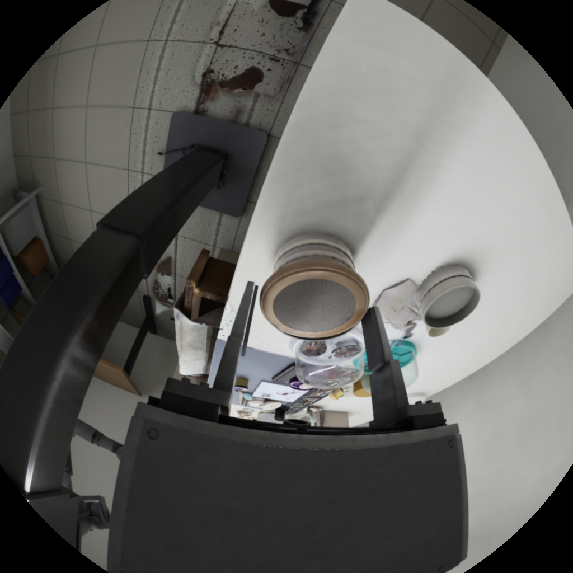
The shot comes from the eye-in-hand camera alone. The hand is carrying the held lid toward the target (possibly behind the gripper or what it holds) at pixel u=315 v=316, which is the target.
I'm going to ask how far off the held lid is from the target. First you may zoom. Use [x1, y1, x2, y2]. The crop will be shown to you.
[190, 140, 430, 380]
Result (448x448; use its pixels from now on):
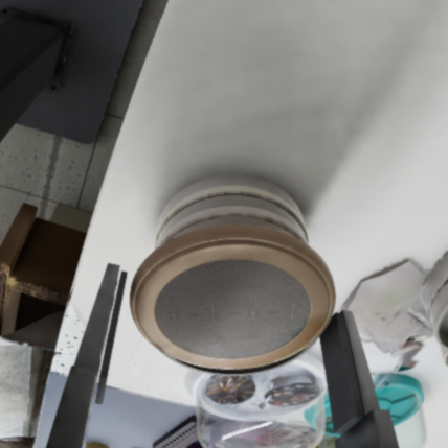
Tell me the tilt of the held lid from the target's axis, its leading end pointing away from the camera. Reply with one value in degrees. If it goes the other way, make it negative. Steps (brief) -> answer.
If it were straight, the held lid would be seen about 50° from end-on
It's seen about 49° from end-on
Its tail end leans 50 - 49 = 1° towards the camera, so its leading end points away from the camera
=> +1
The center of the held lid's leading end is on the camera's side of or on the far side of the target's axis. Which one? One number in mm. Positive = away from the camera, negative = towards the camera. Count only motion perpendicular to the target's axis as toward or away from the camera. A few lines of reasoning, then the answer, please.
Leading end at [232, 304], target at [235, 330]
Gap along the axis ≈ 0.9 mm
Pushed straight on, it lands at [232, 302]
Its miss has a component of 27.7 px towards the camera
Scale that way ≈ 1.72 px/mm
Offset = 27.7 / 1.72 = 16.1 mm
=> -16.1
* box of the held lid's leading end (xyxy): [130, 223, 333, 360]
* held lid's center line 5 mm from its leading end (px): [233, 315]
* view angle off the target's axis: 53 degrees
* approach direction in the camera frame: [0.06, -0.71, 0.70]
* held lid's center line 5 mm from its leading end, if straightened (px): [233, 315]
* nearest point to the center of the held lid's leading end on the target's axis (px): [235, 331]
